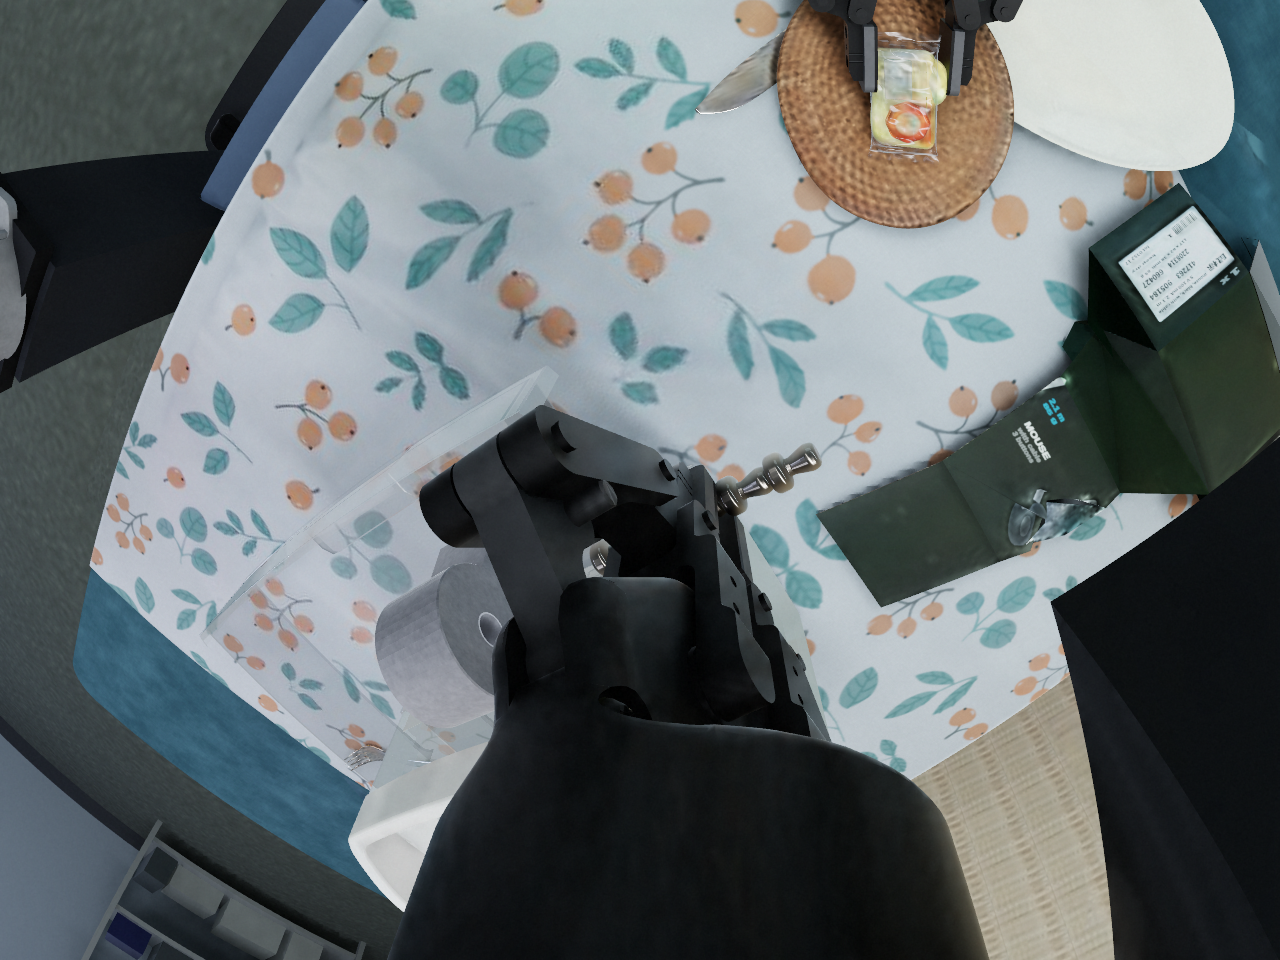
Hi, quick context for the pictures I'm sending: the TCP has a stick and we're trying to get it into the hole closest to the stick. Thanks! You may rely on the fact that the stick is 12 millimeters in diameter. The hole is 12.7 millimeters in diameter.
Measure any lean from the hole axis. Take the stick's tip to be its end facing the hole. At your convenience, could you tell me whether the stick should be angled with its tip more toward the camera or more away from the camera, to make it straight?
Toward
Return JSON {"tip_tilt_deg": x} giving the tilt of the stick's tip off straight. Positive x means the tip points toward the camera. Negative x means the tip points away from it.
{"tip_tilt_deg": -7}
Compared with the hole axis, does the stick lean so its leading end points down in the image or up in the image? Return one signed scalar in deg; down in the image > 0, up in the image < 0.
-2
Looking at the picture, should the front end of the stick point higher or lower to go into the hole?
lower
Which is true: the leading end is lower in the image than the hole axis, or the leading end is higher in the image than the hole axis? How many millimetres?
4.3 mm higher
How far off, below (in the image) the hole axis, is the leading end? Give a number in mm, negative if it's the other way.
-4.3
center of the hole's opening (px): (491, 630)
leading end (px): (598, 561)
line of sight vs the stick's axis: 61°
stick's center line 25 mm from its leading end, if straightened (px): (663, 526)
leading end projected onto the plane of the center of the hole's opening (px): (485, 619)
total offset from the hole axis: 4.3 mm
